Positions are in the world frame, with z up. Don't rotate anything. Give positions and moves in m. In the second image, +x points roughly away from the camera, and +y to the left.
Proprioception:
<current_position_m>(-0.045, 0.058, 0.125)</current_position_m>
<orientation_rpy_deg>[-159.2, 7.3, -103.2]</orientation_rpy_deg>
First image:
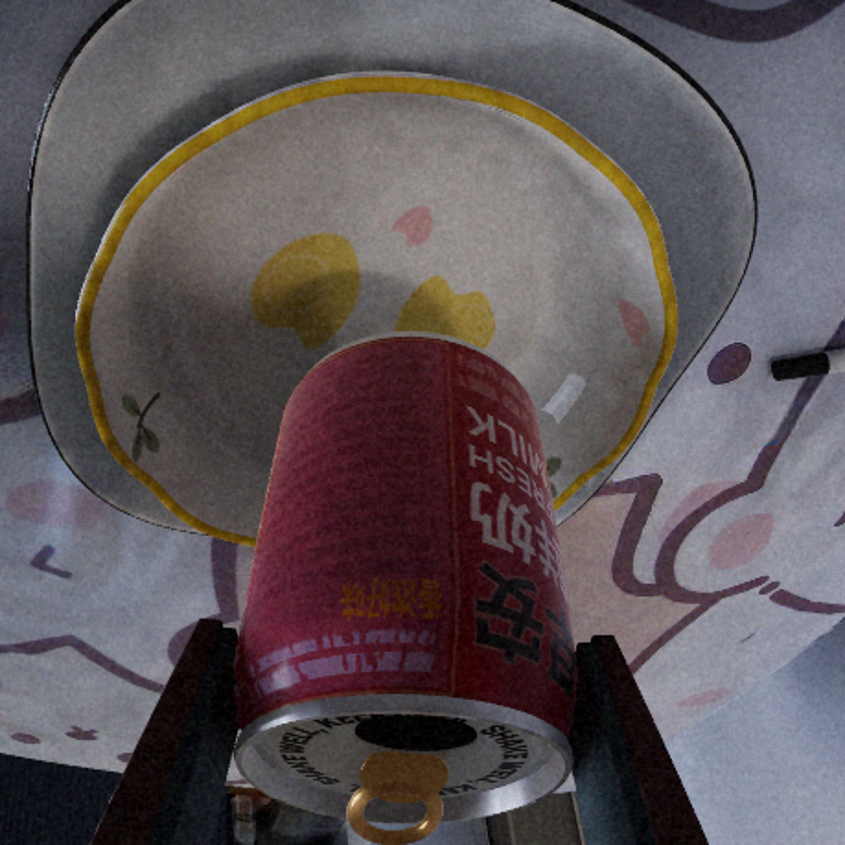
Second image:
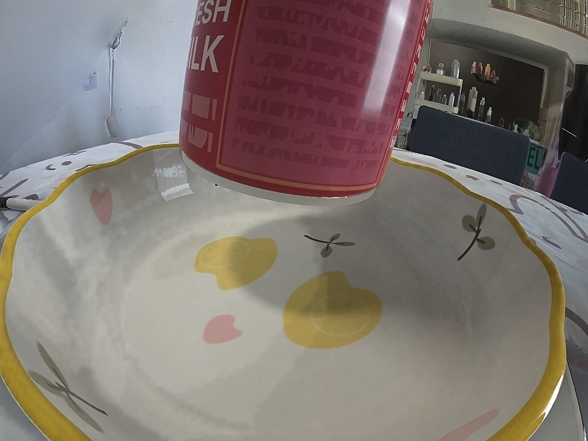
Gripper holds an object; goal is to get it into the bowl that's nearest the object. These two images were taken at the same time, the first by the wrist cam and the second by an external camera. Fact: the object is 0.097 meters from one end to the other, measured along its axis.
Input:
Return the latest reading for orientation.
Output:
[-159.2, 7.3, -103.2]
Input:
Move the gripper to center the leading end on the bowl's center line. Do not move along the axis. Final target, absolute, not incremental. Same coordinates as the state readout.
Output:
(-0.060, 0.055, 0.125)
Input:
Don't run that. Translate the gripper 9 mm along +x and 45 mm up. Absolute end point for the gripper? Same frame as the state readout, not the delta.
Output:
(-0.036, 0.058, 0.170)
